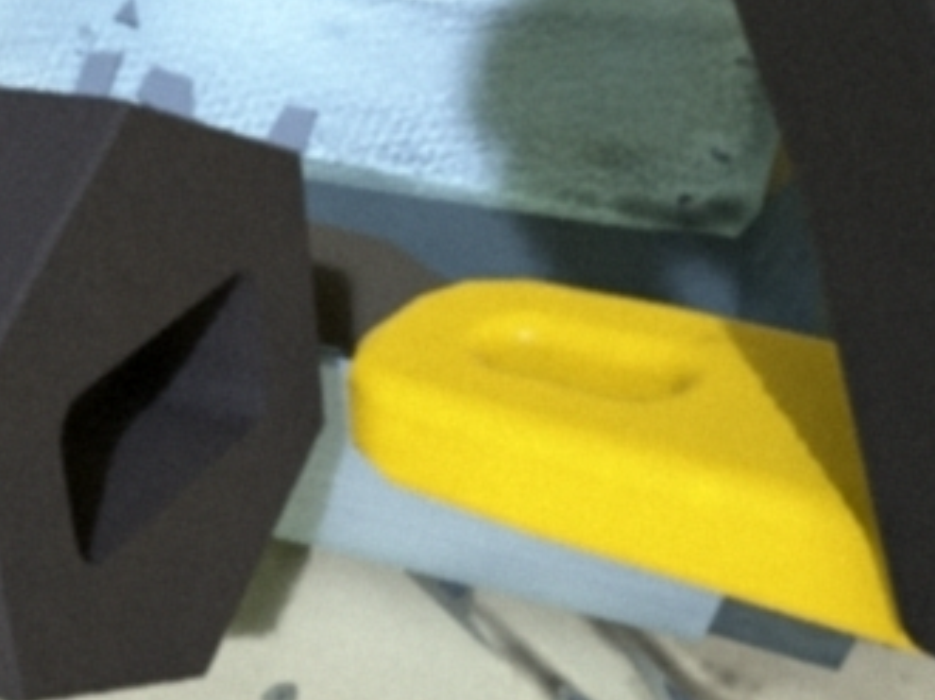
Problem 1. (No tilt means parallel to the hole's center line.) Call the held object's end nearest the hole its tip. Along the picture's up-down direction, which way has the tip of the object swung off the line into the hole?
Upward
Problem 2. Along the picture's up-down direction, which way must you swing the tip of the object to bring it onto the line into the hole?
Downward
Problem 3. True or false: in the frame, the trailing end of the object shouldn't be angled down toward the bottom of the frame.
True
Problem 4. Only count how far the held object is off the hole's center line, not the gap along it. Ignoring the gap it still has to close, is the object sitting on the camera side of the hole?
No
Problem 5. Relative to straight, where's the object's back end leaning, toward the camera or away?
It's leaning toward the camera.
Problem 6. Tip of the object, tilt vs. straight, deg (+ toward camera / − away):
-5°
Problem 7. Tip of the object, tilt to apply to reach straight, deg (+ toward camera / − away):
5°
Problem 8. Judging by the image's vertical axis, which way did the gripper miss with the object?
Up
